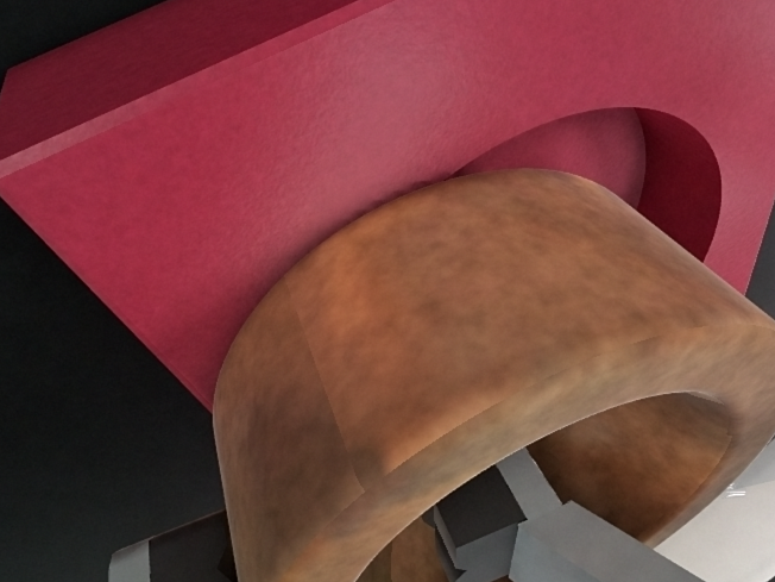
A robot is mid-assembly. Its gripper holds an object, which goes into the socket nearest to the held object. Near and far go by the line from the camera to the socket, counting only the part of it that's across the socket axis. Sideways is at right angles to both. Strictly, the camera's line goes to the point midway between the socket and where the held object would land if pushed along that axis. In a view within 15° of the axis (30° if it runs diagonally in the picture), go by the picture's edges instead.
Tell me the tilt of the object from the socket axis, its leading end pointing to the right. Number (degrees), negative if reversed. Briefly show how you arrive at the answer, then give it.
Leading end at (443, 363)
10 mm back along its center line: (471, 410)
If it were straight, that would be at (472, 409)
The difference has a component of 1.2 px to the left
At about 6.24 px/mm, that's 1.2 / 6.24 = 0.2 mm
Its rear end leans asin(0.2 / 10) = 1° that way, so its leading end points to the right
=> 1
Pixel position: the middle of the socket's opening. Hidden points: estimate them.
(533, 316)
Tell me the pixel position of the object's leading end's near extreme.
(324, 233)
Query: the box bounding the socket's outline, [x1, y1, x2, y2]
[323, 107, 721, 456]
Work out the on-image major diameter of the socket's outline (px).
465
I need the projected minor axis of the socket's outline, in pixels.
256
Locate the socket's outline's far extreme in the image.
(580, 398)
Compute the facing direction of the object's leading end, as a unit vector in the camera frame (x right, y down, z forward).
[-0.34, -0.59, 0.73]
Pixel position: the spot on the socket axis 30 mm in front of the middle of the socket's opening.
(658, 462)
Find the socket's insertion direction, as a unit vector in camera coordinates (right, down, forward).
[-0.36, -0.58, 0.73]
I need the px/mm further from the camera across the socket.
3.0
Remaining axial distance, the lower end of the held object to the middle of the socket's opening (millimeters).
0.8 mm
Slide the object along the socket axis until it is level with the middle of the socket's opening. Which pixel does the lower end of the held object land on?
(441, 359)
